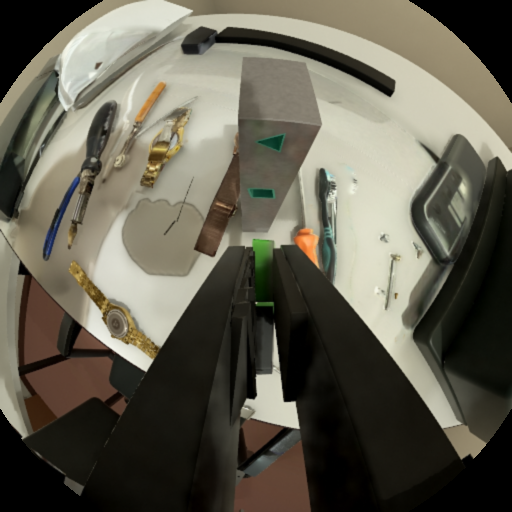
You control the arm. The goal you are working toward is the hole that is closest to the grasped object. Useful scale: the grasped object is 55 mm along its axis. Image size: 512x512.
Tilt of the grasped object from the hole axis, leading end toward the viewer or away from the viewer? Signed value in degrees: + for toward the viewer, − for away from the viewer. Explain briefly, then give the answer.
If it were straight, the grasped object would be seen about 80° from end-on
It's seen about 73° from end-on
Its rear end leans 80 - 73 = 7° toward the viewer, so its leading end points away from the viewer
Final answer: -7
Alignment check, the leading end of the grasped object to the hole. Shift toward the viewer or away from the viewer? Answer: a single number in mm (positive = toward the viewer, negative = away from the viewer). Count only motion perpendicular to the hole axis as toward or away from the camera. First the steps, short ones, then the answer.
Leading end at (264,240), hole at (262,193)
Gap along the axis ≈ 24.2 mm
Pushed straight in, it lands at (264,187)
Its miss has a component of 6.0 px toward the viewer
Scale that way ≈ 0.87 px/mm
Offset = 6.0 / 0.87 = 6.9 mm
Final answer: -6.9
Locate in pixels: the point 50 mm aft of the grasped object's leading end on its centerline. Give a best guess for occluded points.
(263,362)
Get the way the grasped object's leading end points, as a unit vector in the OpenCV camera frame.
[0.01, -0.98, 0.22]
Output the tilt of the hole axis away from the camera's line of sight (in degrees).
67°
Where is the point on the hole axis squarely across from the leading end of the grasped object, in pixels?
(262,243)
